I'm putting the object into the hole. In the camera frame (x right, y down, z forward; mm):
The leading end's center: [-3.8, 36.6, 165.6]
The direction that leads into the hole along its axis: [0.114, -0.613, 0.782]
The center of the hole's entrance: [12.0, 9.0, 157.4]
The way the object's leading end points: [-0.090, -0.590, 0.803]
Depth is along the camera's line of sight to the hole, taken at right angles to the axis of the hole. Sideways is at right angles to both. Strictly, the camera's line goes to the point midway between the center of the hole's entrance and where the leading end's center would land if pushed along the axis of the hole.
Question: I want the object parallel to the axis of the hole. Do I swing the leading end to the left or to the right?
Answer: Right
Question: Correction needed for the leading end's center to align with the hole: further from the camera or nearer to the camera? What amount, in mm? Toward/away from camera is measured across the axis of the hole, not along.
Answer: Nearer, 27.9 mm
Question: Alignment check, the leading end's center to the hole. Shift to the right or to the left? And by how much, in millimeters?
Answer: Right, 12.5 mm
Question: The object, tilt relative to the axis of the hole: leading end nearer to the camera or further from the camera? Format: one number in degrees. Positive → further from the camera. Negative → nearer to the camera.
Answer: 2.7
